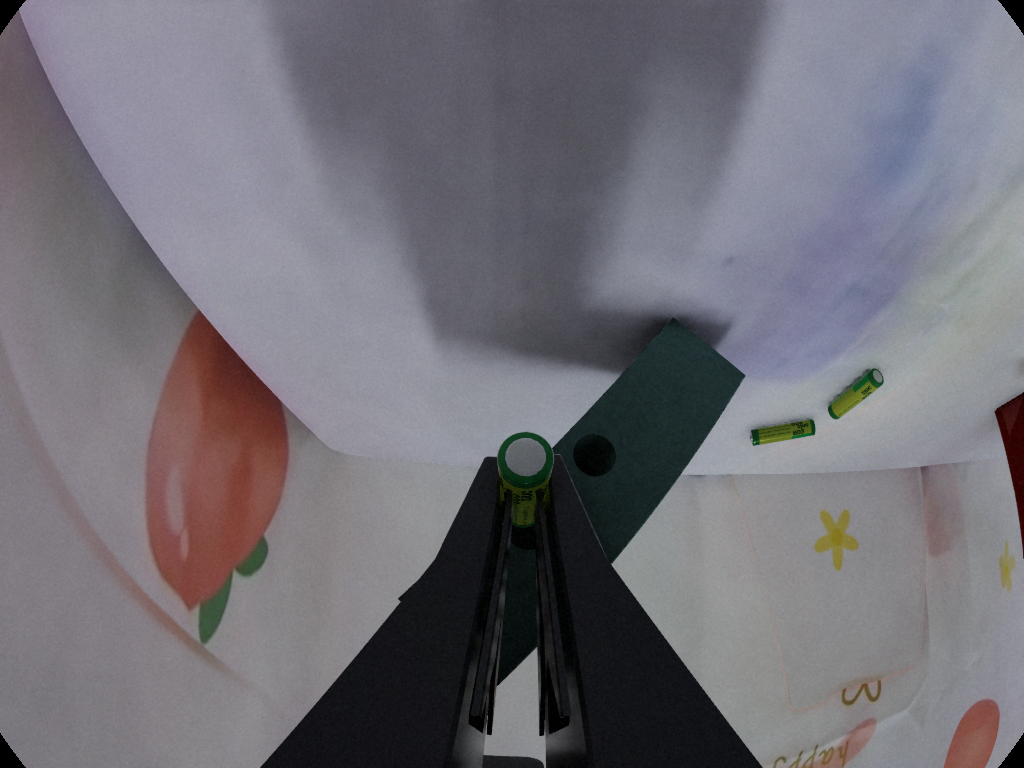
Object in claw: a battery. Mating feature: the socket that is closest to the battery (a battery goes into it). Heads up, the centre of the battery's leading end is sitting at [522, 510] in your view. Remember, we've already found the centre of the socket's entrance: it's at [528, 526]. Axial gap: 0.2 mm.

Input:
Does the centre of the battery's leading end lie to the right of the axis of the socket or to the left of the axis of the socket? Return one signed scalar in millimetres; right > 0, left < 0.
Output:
-2
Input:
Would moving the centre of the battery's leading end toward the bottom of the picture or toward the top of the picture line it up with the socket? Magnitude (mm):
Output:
down, 4 mm
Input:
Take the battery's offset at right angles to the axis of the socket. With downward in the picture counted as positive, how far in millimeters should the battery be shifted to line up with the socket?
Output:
+4 mm
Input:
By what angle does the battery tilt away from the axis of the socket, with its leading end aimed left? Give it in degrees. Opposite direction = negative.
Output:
-4.0
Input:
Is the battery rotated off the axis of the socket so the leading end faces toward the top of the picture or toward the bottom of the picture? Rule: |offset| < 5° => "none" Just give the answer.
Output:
none
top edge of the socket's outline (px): [528, 503]
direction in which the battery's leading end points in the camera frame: [0.01, 0.50, 0.87]
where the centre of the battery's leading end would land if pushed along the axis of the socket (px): [522, 510]
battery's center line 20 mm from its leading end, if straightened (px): [529, 493]
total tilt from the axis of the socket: 4.2°
